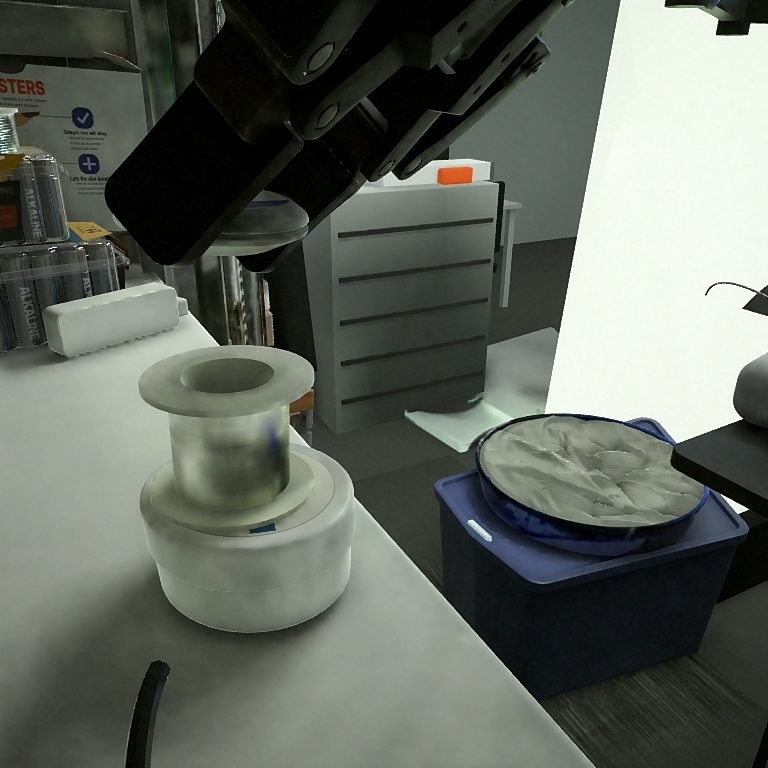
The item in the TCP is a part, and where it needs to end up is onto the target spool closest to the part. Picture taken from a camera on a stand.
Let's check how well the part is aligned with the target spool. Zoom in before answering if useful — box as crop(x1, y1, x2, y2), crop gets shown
crop(100, 170, 440, 510)
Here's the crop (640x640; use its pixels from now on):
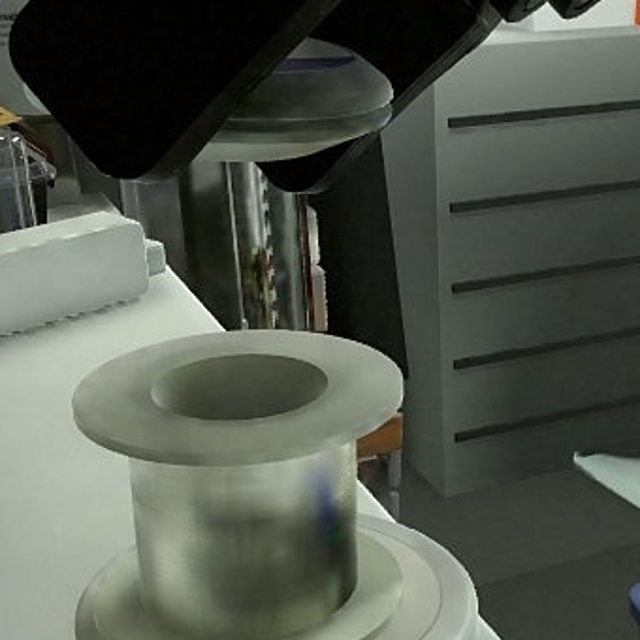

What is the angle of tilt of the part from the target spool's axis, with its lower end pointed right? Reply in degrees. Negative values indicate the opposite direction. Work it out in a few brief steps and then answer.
Lower end at (214, 136)
10 mm back along its center line: (215, 55)
If it were straight, that would be at (207, 54)
The difference has a component of 8.0 px right
At about 8.39 px/mm, that's 8.0 / 8.39 = 1.0 mm
Its upper end leans asin(1.0 / 10) = 6° that way, so its lower end points left
Answer: -6

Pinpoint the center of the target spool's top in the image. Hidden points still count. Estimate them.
(239, 384)

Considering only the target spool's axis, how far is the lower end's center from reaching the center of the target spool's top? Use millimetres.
33.8 mm

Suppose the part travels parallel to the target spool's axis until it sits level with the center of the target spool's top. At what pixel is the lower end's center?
(238, 384)
